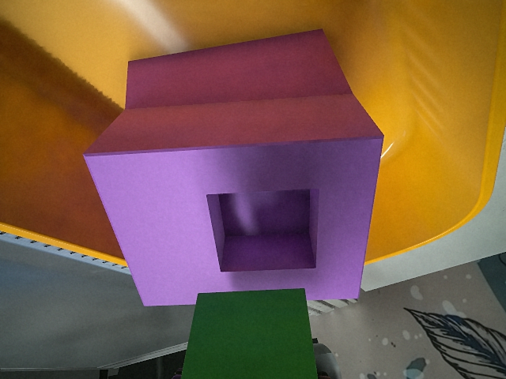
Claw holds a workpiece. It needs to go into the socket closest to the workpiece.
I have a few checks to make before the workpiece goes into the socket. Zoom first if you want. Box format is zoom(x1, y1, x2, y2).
zoom(80, 69, 390, 379)
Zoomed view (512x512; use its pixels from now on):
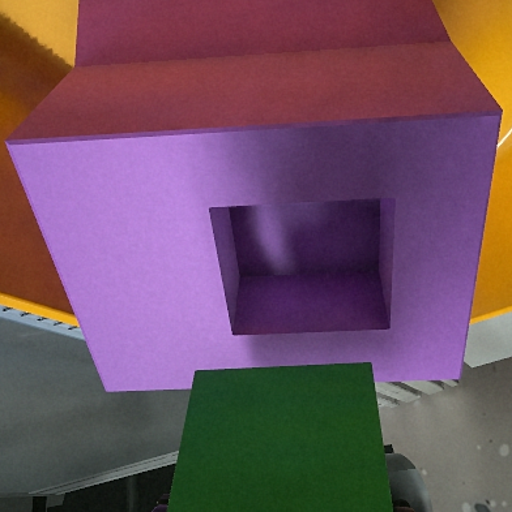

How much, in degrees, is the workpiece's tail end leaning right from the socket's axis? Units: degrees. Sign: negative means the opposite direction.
0

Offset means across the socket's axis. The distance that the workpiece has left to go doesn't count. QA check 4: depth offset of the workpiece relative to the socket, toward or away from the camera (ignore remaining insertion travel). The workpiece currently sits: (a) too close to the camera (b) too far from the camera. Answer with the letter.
b

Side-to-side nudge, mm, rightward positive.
3.3 mm

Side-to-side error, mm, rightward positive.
-3.3 mm

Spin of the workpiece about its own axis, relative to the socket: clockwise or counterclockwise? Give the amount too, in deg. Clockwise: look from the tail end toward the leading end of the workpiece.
Counterclockwise, 1°
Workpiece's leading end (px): (289, 421)
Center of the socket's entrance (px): (306, 273)
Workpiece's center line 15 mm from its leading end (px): (288, 498)
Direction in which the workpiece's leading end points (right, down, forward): [0.02, -0.54, 0.84]
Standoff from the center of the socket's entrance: 18.2 mm
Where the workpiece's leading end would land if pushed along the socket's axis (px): (290, 347)
